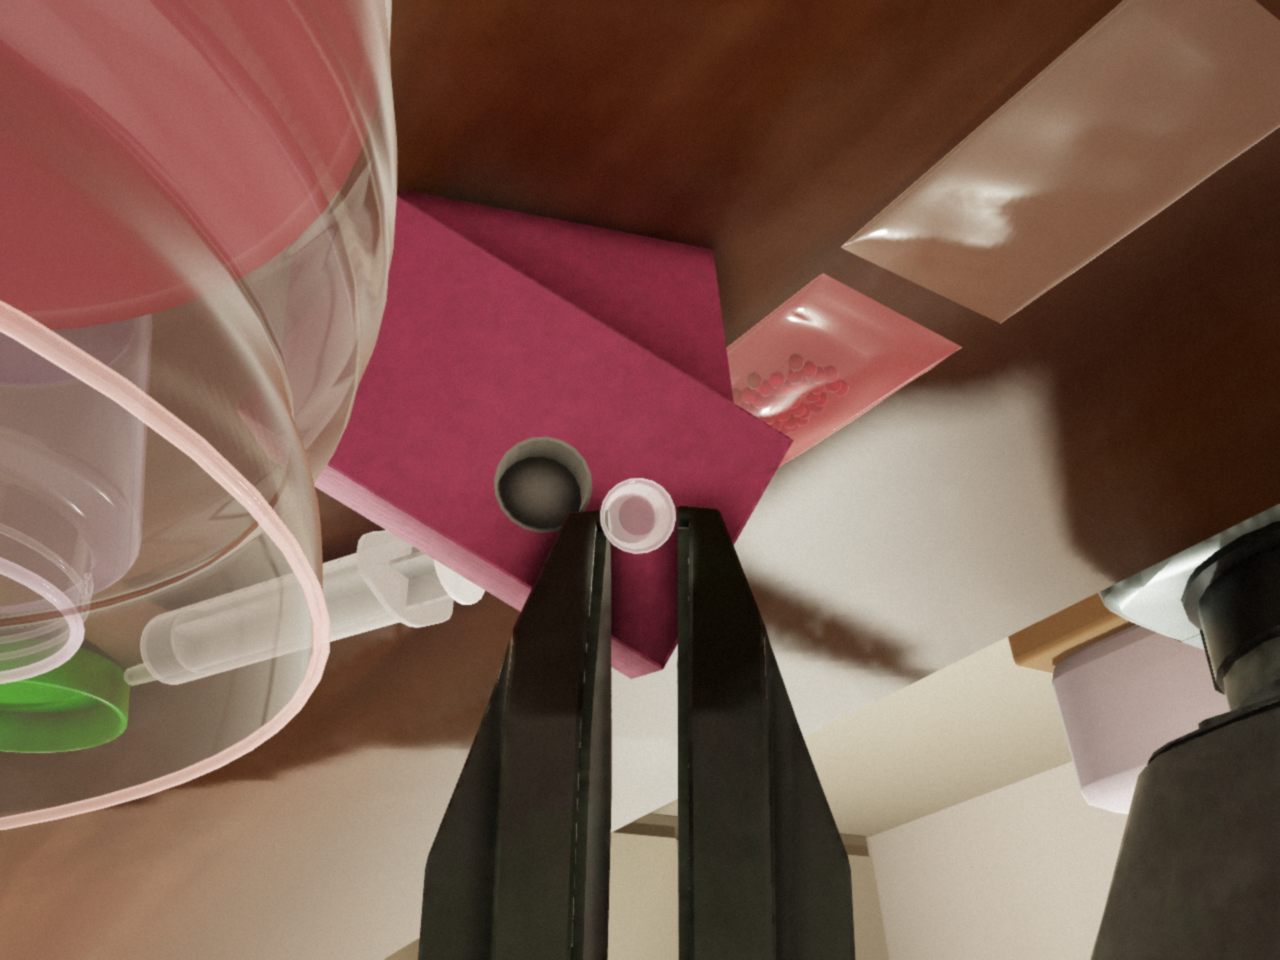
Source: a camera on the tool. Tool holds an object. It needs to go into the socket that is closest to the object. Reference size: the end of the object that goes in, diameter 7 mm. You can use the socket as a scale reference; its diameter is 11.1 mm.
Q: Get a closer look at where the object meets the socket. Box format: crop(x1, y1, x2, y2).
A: crop(490, 270, 890, 670)
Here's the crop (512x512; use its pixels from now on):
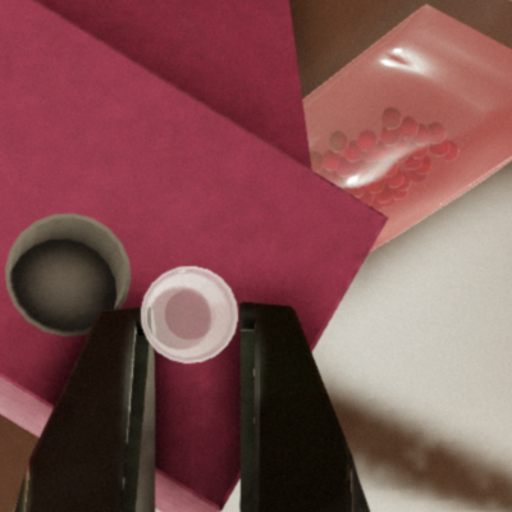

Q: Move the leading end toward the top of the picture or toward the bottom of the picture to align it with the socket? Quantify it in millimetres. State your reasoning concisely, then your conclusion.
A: Leading end at (179, 318), socket at (68, 274)
Gap along the axis ≈ 1.6 mm
Pushed straight in, it lands at (177, 320)
Its miss has a component of 43.5 px toward the bottom of the picture
Scale that way ≈ 10.22 px/mm
Offset = 43.5 / 10.22 = 4.3 mm
So: up, 4.3 mm

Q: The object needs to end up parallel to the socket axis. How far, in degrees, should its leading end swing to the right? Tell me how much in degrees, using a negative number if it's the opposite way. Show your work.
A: Leading end at (179, 318)
10 mm back along its center line: (186, 315)
If it were straight, that would be at (196, 298)
The difference has a component of 9.2 px to the left
At about 11.15 px/mm, that's 9.2 / 11.15 = 0.8 mm
Its tail end leans asin(0.8 / 10) = 5° that way, so its leading end points to the right
So: -5

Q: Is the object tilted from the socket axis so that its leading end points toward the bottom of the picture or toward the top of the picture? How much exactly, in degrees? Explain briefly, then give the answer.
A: Leading end at (179, 318)
10 mm back along its center line: (186, 315)
If it were straight, that would be at (196, 298)
The difference has a component of 17.3 px toward the bottom of the picture
At about 11.08 px/mm, that's 17.3 / 11.08 = 1.6 mm
Its tail end leans asin(1.6 / 10) = 9° that way, so its leading end points toward the top of the picture
So: up, 9 degrees
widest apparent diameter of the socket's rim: 117 px
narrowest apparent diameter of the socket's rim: 113 px
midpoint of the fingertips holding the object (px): (189, 302)
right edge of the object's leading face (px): (212, 318)
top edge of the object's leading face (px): (180, 285)
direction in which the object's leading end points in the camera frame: [-0.07, 0.06, 1.00]
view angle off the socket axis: 13 degrees
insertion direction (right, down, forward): [-0.15, 0.21, 0.97]
